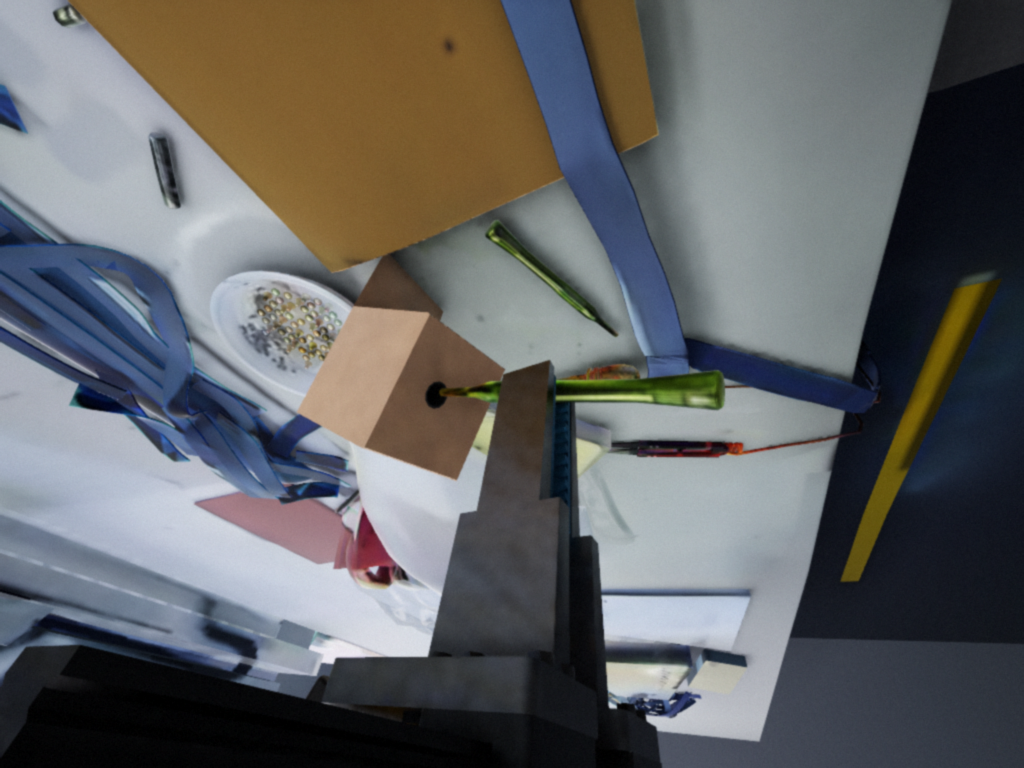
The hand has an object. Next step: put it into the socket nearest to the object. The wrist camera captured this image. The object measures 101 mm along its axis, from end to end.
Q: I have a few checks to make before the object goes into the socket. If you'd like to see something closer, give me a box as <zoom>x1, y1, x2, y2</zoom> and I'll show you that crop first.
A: <zoom>390, 340, 490, 440</zoom>
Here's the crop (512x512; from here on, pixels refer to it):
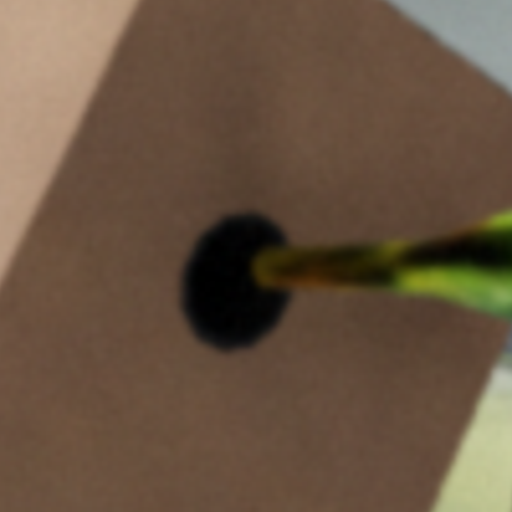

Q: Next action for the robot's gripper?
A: Swing the object's rear end 11.8° toward the bottom of the picture and 4.1° toward the viewer, pivoting on its leading end. Shift the object 1.7 mm toward the bottom of the picture. Then push it straight in.

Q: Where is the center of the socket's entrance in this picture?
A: (239, 281)

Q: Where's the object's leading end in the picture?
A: (267, 268)

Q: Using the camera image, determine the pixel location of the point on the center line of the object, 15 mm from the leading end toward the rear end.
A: (412, 266)

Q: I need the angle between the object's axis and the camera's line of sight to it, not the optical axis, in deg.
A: 44.9

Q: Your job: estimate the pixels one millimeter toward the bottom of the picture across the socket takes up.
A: 12.7

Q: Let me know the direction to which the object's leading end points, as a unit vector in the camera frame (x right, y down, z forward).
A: [-0.81, 0.02, 0.58]

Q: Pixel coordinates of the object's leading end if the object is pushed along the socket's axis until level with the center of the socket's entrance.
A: (246, 261)
